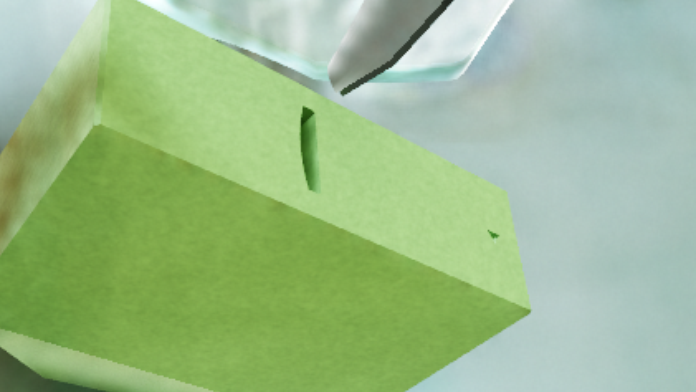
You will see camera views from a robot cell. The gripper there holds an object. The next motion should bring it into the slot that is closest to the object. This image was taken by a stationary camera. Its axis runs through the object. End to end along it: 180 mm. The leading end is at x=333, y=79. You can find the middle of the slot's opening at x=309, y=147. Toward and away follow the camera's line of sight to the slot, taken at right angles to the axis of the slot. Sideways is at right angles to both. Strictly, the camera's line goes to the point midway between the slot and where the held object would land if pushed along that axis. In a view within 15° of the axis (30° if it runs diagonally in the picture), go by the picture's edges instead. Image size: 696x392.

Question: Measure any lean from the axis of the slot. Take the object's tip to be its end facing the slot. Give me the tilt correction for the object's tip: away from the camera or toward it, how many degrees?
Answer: Away from the camera, 8°
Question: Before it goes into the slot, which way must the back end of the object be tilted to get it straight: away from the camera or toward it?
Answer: The back end must be tilted 8° toward the camera.
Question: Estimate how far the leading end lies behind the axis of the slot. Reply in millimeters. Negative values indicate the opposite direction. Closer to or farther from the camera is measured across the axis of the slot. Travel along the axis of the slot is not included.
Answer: -5
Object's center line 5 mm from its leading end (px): x=358, y=50
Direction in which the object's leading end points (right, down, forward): [-0.60, 0.55, 0.58]
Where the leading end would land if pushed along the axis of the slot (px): x=273, y=142
